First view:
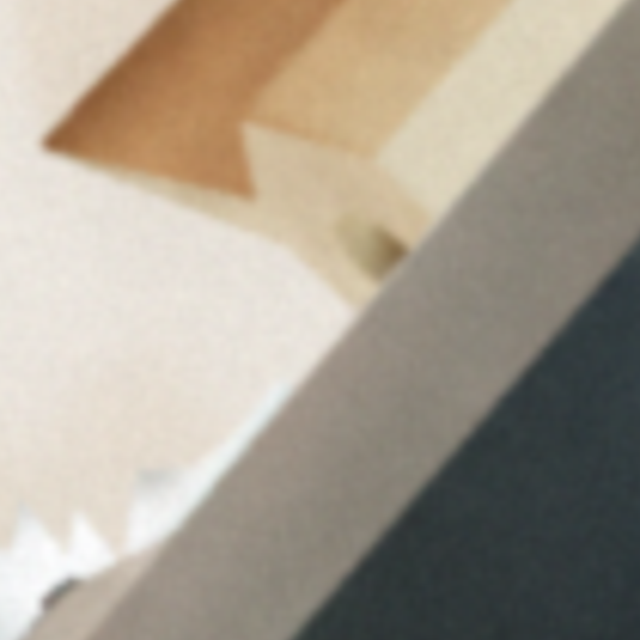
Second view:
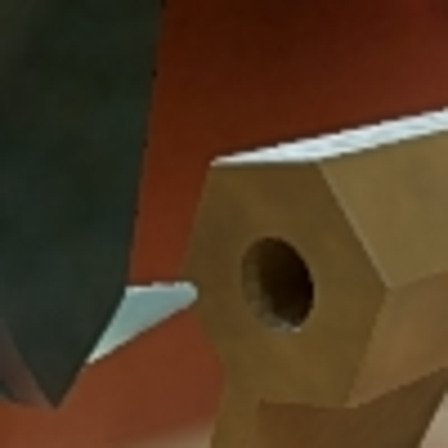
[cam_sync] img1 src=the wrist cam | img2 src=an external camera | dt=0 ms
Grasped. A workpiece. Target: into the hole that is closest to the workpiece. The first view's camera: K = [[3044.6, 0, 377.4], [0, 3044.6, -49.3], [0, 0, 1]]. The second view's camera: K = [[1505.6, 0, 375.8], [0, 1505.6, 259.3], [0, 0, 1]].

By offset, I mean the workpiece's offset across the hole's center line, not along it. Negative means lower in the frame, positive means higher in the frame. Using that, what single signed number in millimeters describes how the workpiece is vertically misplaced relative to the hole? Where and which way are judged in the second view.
+1.7 mm

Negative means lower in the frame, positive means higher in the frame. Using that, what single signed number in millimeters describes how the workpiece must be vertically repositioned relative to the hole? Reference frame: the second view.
-1.7 mm

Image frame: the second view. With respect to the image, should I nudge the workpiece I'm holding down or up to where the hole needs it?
down

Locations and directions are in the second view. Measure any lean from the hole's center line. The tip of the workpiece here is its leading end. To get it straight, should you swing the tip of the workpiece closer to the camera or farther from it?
closer

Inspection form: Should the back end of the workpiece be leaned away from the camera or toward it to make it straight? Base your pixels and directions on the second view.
The back end should be leaned 10° away from the camera.
